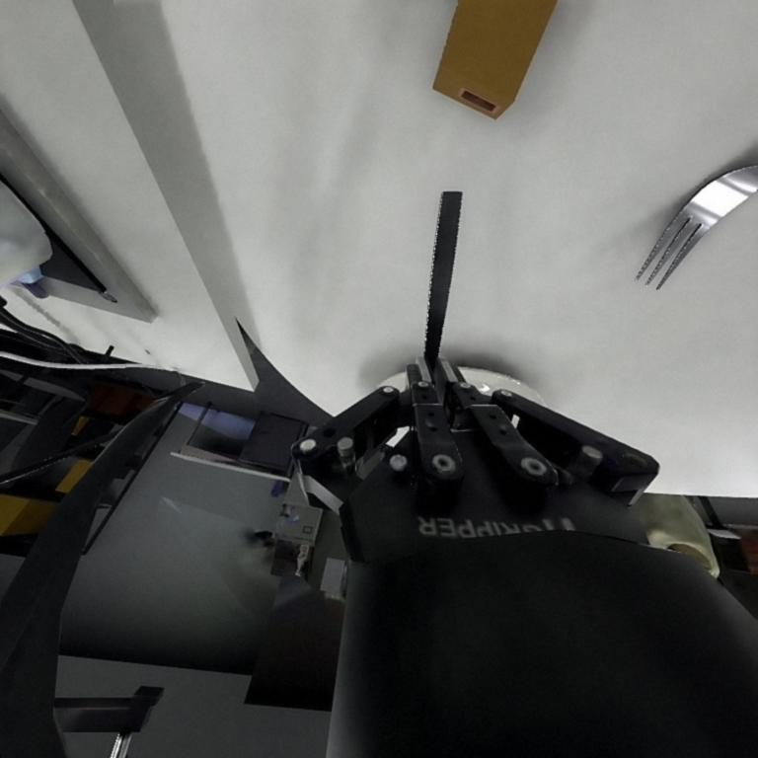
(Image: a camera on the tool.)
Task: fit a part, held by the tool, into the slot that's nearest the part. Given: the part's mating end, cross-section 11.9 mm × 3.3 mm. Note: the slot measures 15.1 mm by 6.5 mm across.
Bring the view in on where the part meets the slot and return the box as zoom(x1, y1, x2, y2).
zoom(290, 70, 600, 380)
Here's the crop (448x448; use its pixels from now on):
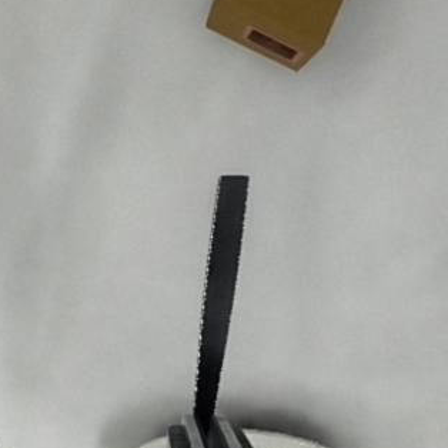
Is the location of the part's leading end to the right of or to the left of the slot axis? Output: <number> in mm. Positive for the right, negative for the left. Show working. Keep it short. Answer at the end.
Leading end at [233, 176], slot at [272, 45]
Gap along the axis ≈ 31.2 mm
Pushed straight in, it lands at [283, 48]
Its miss has a component of 11.4 px to the right
Scale that way ≈ 3.39 px/mm
Offset = 11.4 / 3.39 = 3.4 mm
Answer: 3.4
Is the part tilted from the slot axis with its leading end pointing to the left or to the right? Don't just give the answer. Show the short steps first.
Leading end at [233, 176]
50 mm back along its center line: [214, 328]
If it were straight, that would be at [178, 320]
The difference has a component of 36.7 px to the right
At about 2.42 px/mm, that's 36.7 / 2.42 = 15.2 mm
Its back end leans asin(15.2 / 50) = 18° that way, so its leading end points to the left
Answer: Left
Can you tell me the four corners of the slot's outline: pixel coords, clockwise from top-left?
[252, 28], [299, 52], [290, 60], [246, 39]
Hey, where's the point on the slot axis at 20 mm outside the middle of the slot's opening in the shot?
[240, 131]
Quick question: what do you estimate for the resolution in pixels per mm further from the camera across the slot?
1.8
